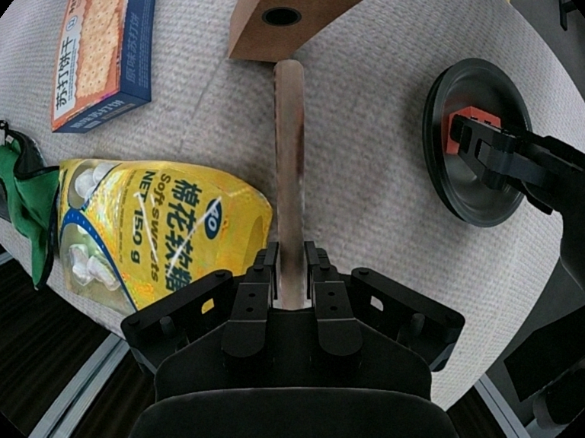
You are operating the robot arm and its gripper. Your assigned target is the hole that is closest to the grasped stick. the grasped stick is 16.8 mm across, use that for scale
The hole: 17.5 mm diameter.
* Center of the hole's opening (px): (281, 17)
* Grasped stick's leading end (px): (288, 62)
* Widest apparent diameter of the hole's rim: 32 px
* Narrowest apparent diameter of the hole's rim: 16 px
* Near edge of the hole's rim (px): (281, 8)
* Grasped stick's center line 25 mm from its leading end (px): (289, 104)
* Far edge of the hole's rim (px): (281, 24)
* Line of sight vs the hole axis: 56.7 degrees
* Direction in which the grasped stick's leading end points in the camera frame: [-0.01, -0.93, -0.36]
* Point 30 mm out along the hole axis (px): (281, 62)
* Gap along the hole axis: 2.6 cm
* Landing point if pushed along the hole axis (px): (288, 24)
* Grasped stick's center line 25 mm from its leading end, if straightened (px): (288, 103)
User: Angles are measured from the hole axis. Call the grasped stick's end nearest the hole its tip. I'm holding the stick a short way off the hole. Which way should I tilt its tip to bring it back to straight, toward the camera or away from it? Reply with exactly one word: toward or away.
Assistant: away
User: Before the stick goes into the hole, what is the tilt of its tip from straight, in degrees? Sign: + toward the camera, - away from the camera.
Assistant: +7.0°
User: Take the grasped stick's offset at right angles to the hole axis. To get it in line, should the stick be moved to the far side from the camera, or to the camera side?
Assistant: To the camera side, 8 mm.
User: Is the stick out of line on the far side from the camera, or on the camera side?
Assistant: On the far side from the camera, 8 mm.
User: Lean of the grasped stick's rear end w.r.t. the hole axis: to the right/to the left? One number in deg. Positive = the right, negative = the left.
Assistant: +0.4
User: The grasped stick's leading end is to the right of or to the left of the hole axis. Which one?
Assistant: Right
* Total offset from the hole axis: 0.9 cm
